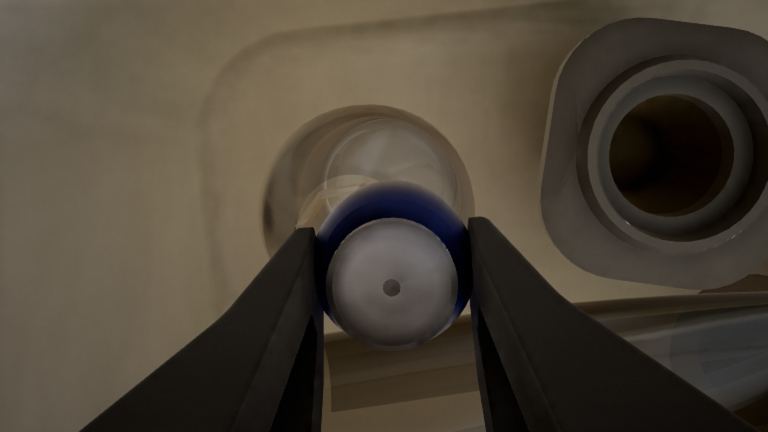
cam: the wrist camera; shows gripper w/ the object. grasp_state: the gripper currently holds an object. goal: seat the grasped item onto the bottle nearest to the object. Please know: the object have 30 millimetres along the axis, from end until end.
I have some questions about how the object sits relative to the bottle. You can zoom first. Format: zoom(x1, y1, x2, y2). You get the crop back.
zoom(310, 70, 660, 420)
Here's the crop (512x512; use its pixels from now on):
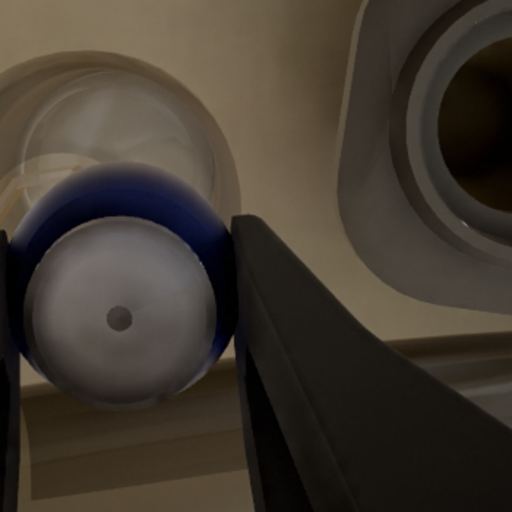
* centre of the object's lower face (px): [122, 270]
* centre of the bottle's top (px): [54, 245]
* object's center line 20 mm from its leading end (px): [120, 299]
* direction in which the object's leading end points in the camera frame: [0.02, -0.10, 0.99]

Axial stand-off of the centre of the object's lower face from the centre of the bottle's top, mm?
Can't tell exactly from nearly end-on: probably 4 to 21 mm. A side view would help.
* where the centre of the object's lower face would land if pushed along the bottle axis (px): [128, 251]
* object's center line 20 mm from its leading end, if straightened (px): [115, 298]

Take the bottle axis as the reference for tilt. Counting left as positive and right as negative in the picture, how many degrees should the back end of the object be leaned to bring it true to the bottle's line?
1.6°

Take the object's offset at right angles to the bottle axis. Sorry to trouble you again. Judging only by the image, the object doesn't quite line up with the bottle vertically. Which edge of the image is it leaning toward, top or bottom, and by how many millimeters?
Bottom, 0.8 mm
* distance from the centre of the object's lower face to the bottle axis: 10.1 mm
